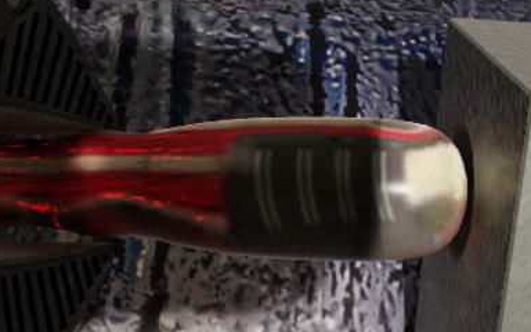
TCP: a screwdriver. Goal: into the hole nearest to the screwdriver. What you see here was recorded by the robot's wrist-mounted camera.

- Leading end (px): (467, 191)
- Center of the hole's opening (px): (457, 190)
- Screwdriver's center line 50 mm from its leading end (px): (244, 188)
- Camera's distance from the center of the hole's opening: 20.5 cm
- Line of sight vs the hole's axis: 77°
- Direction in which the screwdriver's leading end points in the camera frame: [1.00, 0.02, -0.04]
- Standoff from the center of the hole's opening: 0.08 cm
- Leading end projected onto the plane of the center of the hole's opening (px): (470, 191)
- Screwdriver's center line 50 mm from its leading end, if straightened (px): (238, 185)

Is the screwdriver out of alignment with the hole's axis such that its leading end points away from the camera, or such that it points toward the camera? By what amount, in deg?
Toward, 13°

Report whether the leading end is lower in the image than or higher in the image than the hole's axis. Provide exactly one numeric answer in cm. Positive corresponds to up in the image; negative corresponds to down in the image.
-0.03

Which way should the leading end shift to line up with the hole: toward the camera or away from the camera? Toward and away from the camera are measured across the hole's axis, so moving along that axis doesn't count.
Away

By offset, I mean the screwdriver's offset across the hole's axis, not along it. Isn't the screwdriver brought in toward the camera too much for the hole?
Yes

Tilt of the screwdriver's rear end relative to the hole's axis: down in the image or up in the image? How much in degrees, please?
Down, 1°
